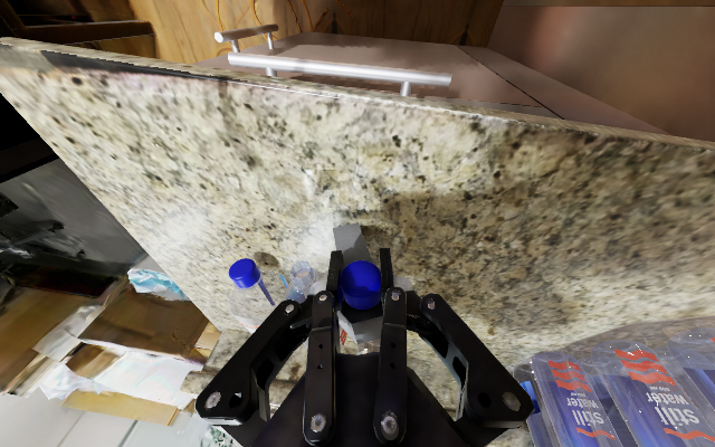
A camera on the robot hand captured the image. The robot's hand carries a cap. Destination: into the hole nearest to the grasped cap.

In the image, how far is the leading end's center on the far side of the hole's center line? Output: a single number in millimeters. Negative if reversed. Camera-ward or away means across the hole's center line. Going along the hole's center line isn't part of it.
-2
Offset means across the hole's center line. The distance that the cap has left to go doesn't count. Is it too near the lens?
Yes
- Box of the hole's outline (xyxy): [341, 271, 384, 311]
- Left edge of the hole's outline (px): (341, 294)
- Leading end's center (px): (363, 290)
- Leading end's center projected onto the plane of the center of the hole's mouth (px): (363, 292)
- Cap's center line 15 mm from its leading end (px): (361, 279)
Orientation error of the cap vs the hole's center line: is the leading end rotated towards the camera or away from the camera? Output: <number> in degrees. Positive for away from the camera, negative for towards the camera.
2
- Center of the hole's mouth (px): (362, 290)
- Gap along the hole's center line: 2 mm
